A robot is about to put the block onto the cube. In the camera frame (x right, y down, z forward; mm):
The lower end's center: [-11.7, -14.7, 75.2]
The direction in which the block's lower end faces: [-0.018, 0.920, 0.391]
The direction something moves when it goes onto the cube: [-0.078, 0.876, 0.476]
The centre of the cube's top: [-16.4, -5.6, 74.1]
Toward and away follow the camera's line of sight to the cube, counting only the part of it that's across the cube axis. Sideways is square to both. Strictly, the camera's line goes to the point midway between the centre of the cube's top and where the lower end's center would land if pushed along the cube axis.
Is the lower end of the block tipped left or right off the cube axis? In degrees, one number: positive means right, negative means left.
2.5
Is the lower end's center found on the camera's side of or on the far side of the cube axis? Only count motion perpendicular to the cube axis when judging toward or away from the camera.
far side
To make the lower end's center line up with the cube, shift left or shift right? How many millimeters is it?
4.9 mm left
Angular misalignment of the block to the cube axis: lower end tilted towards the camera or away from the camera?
towards
